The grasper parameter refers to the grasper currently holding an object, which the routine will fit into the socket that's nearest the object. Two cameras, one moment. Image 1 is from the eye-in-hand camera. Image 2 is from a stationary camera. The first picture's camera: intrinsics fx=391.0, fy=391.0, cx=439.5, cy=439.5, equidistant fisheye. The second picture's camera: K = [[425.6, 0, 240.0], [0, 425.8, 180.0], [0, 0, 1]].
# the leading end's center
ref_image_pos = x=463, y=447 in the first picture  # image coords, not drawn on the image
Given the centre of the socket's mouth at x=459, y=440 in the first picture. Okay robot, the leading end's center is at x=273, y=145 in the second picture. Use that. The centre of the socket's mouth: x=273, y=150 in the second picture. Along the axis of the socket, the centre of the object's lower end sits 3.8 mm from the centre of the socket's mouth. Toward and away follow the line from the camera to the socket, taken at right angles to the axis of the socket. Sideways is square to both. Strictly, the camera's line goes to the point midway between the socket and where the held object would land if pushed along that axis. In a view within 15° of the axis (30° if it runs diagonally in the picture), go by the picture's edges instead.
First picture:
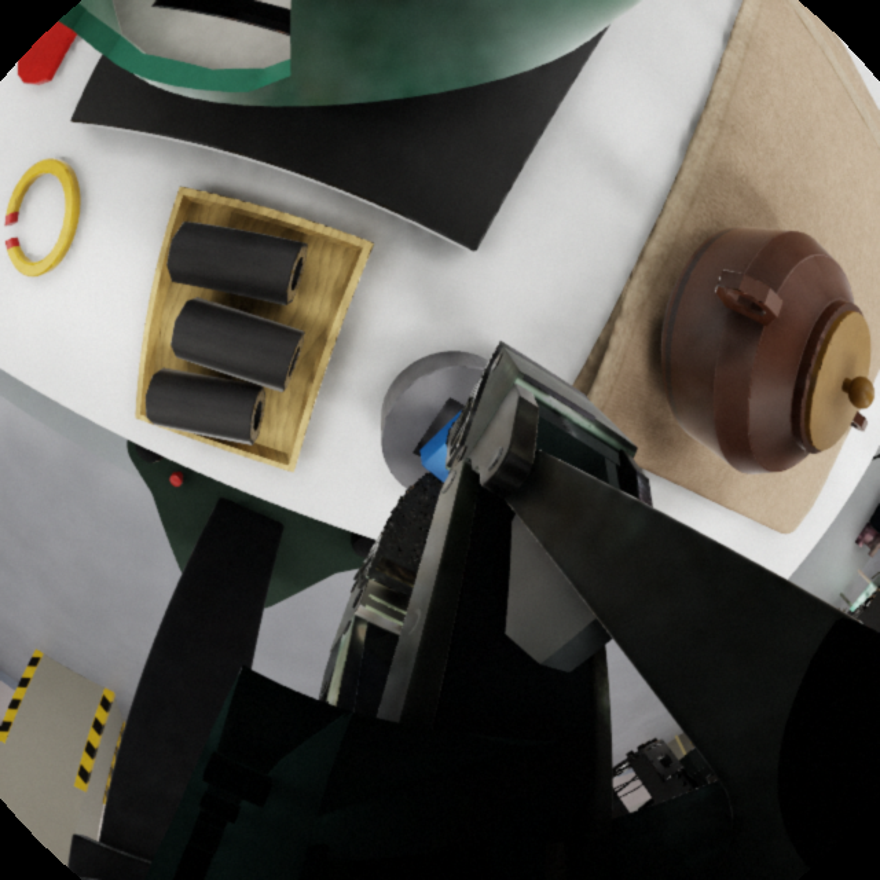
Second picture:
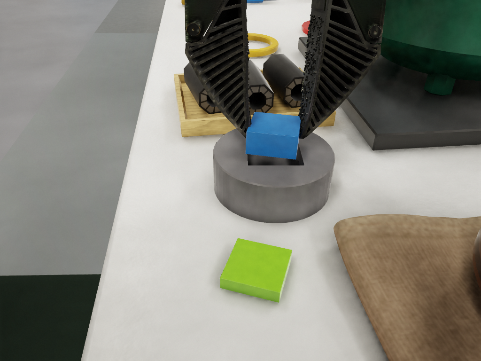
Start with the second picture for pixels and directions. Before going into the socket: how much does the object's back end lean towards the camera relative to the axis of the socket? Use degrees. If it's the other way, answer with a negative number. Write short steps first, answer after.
Leading end at x=273, y=145
10 mm back along its center line: x=274, y=127
If it were straight, that would be at x=274, y=127
The difference has a component of 0.6 px away from the camera
At about 0.98 px/mm, that's 0.6 / 0.98 = 0.6 mm
Its back end leans asin(0.6 / 10) = 3° that way, so its leading end points towards the camera
Final answer: -3
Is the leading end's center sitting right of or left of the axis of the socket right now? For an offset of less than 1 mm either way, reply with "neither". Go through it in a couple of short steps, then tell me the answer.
Leading end at x=273, y=145, socket at x=273, y=150
Gap along the axis ≈ 3.8 mm
Pushed straight in, it lands at x=272, y=152
Its miss has a component of 0.7 px left
Scale that way ≈ 2.0 px/mm
Offset = 0.7 / 2.0 = 0.4 mm
Final answer: neither
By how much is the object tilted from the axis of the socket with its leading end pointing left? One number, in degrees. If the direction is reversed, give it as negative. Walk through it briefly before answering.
Leading end at x=273, y=145
10 mm back along its center line: x=274, y=127
If it were straight, that would be at x=274, y=127
The difference has a component of 0.2 px right
At about 2.08 px/mm, that's 0.2 / 2.08 = 0.1 mm
Its back end leans asin(0.1 / 10) = 1° that way, so its leading end points left
Final answer: 1
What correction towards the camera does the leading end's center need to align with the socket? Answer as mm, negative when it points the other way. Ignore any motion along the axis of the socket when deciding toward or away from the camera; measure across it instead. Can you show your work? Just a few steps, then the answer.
The second picture: leading end at x=273, y=145, socket at x=273, y=150
The first picture: leading end at x=463, y=447, socket at x=459, y=440
Let g be the gap along the axis, d the offset away from the second picture's camera, and s the offset to the right in the second picture
s ≈ -0.3 mm
In the second picture it looks 2.5 mm out along the axis: 0.86 g + 0.51 d = 2.5
In the first picture it looks 3.2 mm out along the axis: 0.5 g - 0.75 d - 0.43 s = 3.2
Solving: g = 3.8 mm, d = -1.5 mm
Final answer: -1.5
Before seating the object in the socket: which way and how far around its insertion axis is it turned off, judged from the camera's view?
clockwise 12°
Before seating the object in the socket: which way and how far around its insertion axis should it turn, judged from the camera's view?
counterclockwise 12°
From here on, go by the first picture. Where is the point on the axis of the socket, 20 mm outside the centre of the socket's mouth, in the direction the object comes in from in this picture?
x=469, y=467
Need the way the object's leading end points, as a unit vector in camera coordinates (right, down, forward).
[-0.10, -0.43, 0.90]
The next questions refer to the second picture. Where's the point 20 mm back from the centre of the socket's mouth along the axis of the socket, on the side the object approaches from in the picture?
x=276, y=114
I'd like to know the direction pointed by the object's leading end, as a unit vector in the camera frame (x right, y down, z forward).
[-0.03, 0.85, 0.53]
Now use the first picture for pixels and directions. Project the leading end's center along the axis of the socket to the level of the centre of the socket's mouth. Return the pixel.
x=461, y=443
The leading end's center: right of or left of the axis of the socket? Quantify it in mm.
Right, 0.5 mm
